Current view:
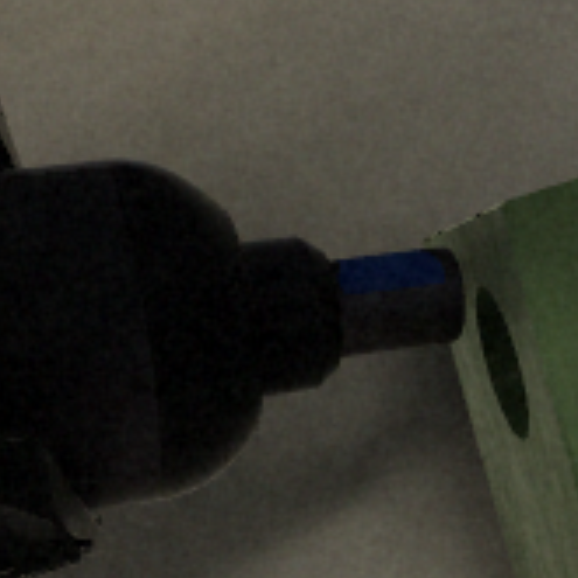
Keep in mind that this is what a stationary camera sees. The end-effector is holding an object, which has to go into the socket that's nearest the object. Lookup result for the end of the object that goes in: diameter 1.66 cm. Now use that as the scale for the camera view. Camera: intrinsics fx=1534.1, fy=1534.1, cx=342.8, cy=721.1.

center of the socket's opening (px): (501, 364)
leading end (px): (451, 294)
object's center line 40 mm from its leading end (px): (93, 341)
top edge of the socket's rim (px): (480, 286)
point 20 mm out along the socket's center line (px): (332, 418)
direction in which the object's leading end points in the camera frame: [0.96, -0.18, 0.20]
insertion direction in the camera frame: [0.95, -0.31, 0.04]
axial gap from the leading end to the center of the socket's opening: 3.1 mm
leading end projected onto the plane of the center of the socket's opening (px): (478, 286)

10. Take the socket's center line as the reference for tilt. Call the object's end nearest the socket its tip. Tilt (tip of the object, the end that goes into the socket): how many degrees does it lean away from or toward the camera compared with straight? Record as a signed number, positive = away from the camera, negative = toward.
7.5°

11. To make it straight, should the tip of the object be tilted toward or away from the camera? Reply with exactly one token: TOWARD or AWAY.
TOWARD

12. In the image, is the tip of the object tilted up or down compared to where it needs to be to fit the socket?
down
